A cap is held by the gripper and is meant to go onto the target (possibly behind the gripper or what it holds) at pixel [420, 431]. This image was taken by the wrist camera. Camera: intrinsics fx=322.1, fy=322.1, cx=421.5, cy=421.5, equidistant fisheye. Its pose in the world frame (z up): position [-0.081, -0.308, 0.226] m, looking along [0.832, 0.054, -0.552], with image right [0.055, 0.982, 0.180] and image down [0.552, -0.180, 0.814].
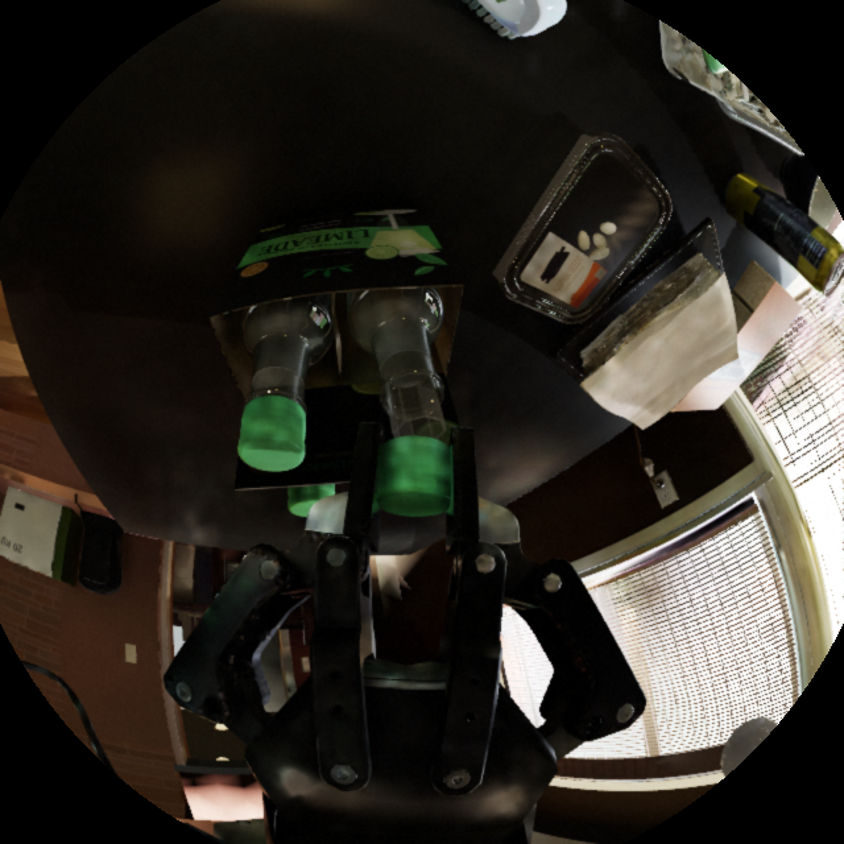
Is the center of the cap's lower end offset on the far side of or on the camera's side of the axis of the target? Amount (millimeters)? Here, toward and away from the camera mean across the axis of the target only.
camera's side, 2 mm
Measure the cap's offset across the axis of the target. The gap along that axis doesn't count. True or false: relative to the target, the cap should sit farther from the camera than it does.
True
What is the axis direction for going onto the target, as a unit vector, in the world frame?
[0.00, 0.00, -1.00]
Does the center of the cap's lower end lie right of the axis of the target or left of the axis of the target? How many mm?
left, 3 mm
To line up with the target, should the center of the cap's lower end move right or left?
right
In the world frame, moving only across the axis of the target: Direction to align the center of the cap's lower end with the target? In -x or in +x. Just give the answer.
+x
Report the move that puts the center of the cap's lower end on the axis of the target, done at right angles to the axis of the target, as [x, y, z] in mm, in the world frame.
[1.9, 3.2, 0.0]
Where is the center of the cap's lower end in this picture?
(415, 454)
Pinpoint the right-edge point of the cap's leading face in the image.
(452, 453)
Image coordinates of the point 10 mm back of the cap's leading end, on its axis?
(414, 481)
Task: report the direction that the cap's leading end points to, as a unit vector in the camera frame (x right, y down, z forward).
[0.02, -0.83, 0.56]
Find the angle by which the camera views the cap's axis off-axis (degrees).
62°
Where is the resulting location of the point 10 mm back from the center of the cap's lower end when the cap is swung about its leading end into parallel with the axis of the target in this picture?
(420, 480)
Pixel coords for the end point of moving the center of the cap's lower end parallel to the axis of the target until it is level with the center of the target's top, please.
(410, 430)
